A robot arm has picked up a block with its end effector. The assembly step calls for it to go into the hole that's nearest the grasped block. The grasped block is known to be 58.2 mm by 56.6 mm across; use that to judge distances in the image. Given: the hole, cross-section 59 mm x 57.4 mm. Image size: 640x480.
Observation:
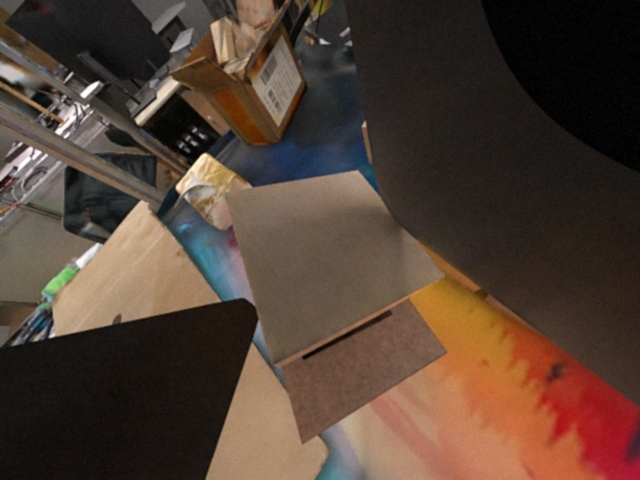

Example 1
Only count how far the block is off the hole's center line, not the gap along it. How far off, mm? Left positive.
12.1 mm
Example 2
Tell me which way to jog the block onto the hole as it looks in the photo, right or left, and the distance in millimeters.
Right, 12.1 millimeters
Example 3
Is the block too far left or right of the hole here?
left
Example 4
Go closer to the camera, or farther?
Farther.
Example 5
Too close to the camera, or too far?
Too close.
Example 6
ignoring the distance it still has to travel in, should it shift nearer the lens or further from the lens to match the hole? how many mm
further from the lens, 5.0 mm
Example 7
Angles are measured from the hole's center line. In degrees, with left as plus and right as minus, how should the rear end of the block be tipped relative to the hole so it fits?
+8°
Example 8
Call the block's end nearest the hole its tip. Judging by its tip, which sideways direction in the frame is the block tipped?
Left
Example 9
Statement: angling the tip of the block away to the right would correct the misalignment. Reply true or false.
true
